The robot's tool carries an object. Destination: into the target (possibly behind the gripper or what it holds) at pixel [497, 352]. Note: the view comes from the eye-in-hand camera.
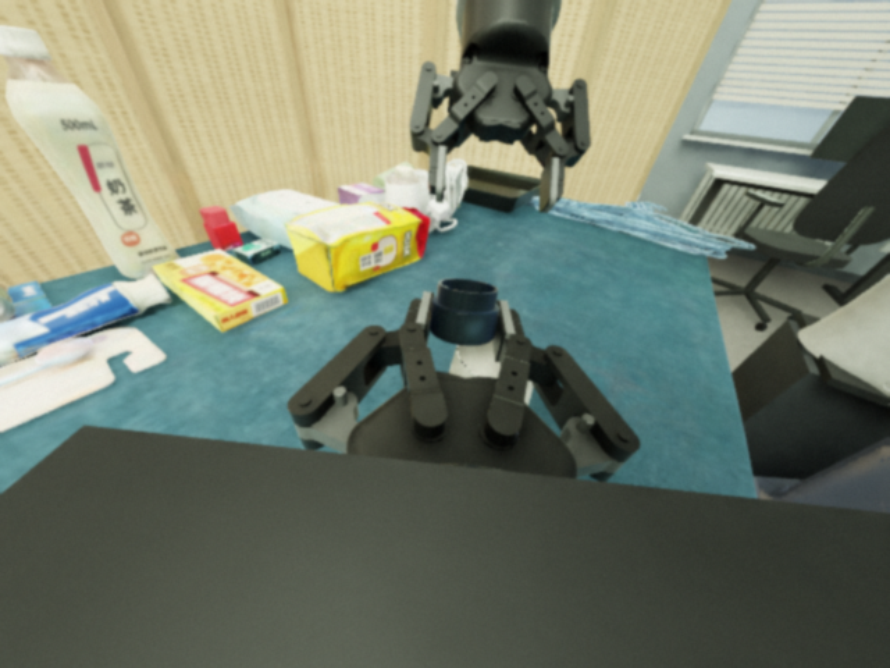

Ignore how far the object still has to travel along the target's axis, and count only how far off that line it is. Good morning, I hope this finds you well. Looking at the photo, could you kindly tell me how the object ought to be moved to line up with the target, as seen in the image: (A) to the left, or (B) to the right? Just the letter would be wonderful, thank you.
B
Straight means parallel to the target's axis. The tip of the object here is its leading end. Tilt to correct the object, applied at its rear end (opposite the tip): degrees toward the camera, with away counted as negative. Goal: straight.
17°
